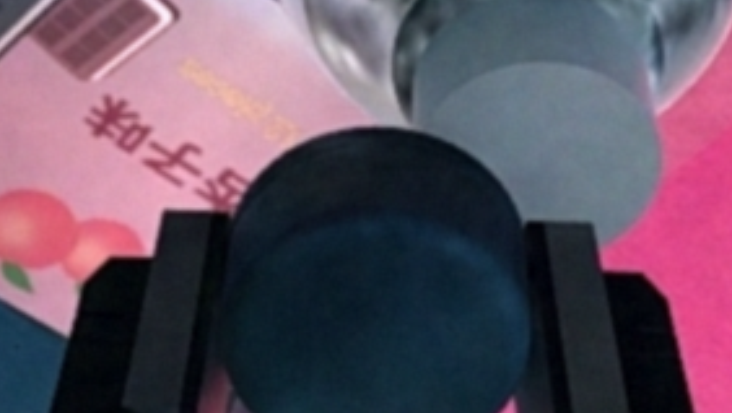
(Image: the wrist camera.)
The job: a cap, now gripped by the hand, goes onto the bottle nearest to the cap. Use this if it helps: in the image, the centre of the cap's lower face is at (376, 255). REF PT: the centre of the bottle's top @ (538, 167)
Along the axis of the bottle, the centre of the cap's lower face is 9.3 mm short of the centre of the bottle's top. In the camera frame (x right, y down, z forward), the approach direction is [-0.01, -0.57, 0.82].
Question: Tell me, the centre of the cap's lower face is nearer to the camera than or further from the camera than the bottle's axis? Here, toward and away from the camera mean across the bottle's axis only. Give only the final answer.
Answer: Further

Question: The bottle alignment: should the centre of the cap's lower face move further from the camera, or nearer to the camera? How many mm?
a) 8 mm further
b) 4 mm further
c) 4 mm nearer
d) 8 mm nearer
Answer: c

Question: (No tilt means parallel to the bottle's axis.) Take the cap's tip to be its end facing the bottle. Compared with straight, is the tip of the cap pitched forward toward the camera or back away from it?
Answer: The tip is pitched back away from the camera.

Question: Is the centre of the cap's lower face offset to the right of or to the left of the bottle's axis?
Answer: Left

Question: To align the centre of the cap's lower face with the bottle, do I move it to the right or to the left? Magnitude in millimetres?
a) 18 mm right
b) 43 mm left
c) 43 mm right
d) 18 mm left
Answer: a

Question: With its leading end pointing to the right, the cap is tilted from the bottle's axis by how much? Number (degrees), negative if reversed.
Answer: 0
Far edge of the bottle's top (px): (540, 267)
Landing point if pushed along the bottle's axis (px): (376, 203)
